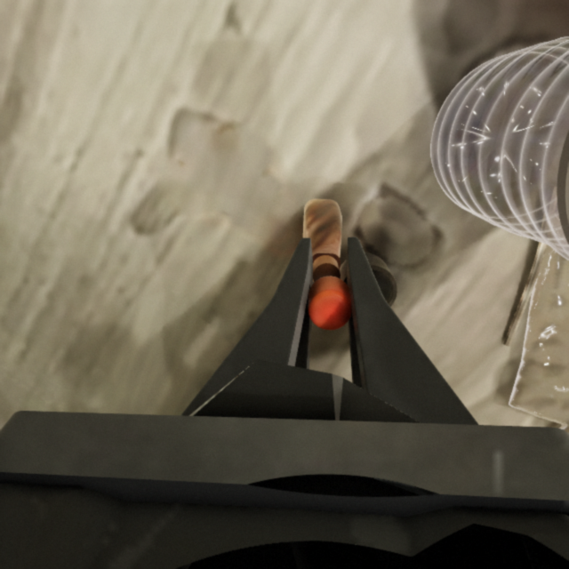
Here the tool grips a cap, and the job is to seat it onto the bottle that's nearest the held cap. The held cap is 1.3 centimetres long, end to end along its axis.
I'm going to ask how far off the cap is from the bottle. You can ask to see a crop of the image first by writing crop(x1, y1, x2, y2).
crop(270, 240, 370, 340)
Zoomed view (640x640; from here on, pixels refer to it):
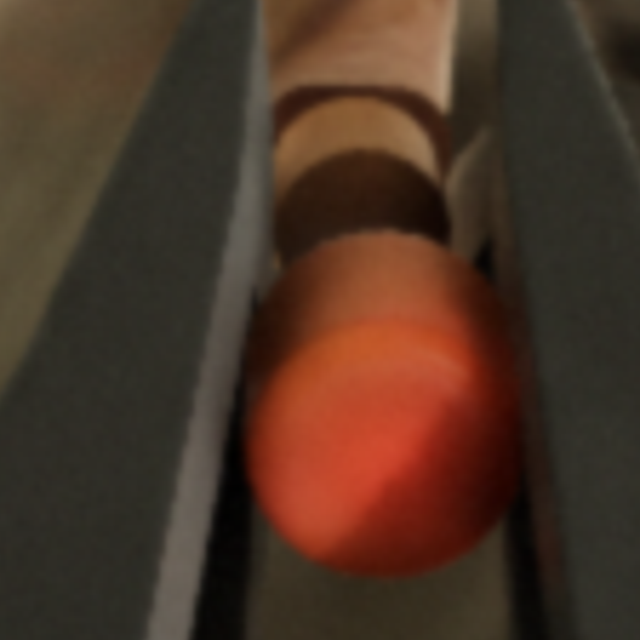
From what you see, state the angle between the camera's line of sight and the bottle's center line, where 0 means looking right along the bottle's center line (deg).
20°
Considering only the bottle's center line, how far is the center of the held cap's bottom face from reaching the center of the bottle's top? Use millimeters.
16.8 mm
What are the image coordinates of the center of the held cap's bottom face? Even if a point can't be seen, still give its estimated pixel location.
(381, 352)
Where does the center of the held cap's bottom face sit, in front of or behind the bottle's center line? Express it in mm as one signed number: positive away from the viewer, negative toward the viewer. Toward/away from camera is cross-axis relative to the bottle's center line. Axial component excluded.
0.0
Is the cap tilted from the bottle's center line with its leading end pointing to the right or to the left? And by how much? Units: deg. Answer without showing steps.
Right, 3°
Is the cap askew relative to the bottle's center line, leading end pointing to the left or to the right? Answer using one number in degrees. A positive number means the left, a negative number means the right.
-3
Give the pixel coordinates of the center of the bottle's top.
(362, 233)
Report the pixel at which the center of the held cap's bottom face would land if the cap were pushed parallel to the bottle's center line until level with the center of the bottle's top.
(361, 233)
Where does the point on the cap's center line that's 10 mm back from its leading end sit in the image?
(382, 431)
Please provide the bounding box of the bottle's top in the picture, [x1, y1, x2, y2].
[272, 148, 450, 315]
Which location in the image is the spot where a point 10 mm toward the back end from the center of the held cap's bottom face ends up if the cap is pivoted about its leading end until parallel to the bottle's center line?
(395, 437)
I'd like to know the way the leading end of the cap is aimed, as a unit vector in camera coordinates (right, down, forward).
[0.09, -0.32, 0.94]
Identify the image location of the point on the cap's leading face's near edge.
(359, 225)
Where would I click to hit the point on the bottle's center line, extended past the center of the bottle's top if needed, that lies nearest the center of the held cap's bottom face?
(382, 352)
